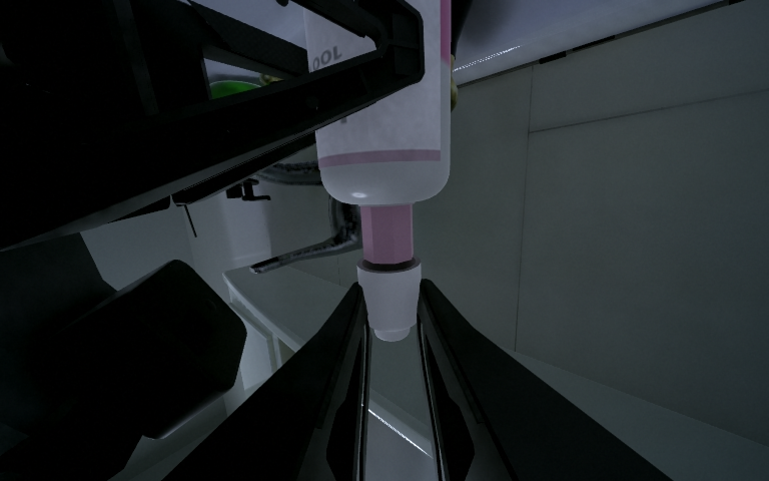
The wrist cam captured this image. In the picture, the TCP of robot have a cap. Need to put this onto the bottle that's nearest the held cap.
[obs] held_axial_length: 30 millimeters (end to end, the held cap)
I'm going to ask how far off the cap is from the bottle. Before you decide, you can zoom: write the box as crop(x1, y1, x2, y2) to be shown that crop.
crop(310, 230, 450, 370)
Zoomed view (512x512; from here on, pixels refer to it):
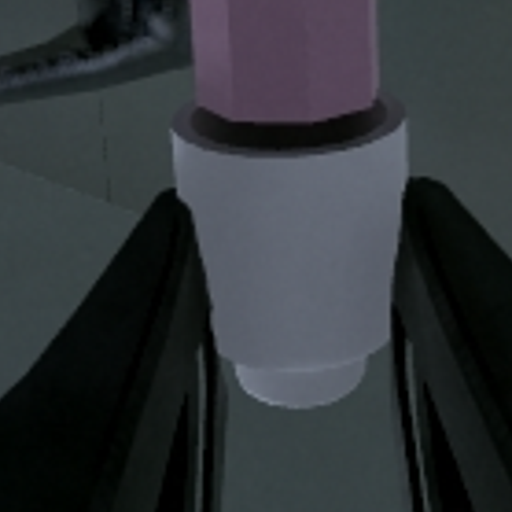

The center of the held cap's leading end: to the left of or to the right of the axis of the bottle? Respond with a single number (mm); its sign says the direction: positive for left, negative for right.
0

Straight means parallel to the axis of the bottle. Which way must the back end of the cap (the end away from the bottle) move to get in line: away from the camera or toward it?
Toward it

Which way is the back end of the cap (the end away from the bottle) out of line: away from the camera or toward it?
Away from the camera
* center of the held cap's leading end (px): [288, 113]
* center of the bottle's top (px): [290, 96]
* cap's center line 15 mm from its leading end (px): [294, 249]
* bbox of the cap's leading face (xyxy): [171, 78, 406, 157]
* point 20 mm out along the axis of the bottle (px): [299, 279]
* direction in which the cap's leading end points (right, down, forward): [-0.05, -0.97, -0.25]
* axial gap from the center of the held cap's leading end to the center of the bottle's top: 2 mm
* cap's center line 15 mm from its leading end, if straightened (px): [295, 251]
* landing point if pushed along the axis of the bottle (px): [287, 96]
